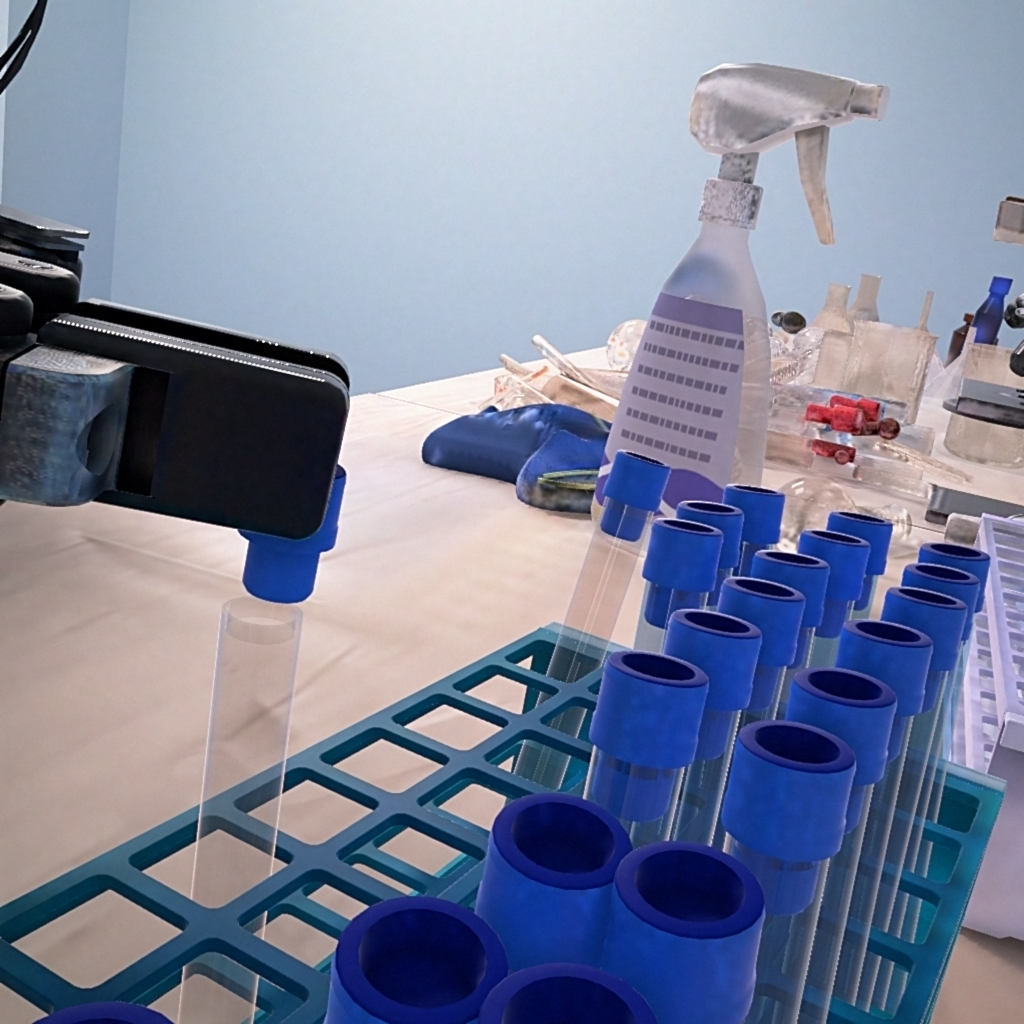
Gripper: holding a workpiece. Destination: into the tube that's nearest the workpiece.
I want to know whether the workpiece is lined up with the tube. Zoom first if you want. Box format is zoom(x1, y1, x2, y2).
zoom(210, 490, 380, 660)
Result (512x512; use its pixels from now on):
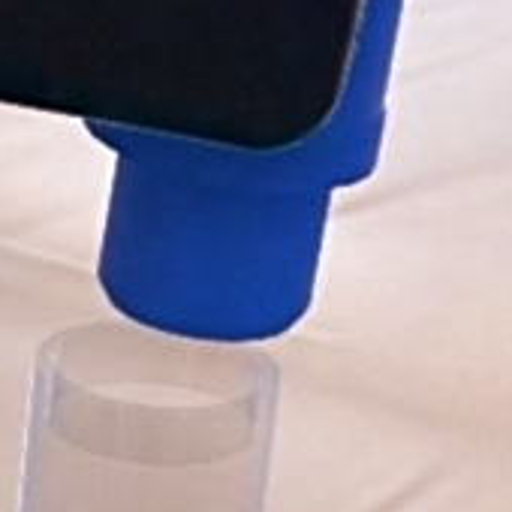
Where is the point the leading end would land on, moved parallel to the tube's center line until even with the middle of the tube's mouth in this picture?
[191, 396]
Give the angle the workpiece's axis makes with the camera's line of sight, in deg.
69
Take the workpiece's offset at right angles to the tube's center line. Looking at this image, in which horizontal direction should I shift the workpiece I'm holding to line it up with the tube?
To the left.
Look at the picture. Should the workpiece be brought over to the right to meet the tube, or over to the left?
left
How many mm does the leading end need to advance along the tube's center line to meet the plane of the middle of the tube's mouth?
5 mm
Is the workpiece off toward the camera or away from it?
toward
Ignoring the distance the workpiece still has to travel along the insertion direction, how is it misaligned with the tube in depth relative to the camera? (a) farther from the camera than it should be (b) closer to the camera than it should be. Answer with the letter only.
b
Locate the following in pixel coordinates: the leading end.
[201, 305]
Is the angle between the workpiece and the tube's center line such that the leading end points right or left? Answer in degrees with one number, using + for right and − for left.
-4
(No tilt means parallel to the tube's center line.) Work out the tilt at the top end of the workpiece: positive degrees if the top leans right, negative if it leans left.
+4°
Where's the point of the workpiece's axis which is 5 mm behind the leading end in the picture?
[219, 205]
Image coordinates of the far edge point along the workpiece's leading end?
[204, 268]
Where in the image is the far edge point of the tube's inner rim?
[163, 329]
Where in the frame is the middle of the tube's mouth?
[159, 366]
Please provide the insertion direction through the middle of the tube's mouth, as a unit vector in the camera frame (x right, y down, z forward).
[-0.16, 0.95, 0.27]
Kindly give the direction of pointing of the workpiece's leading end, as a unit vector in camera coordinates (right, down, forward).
[-0.22, 0.94, 0.26]
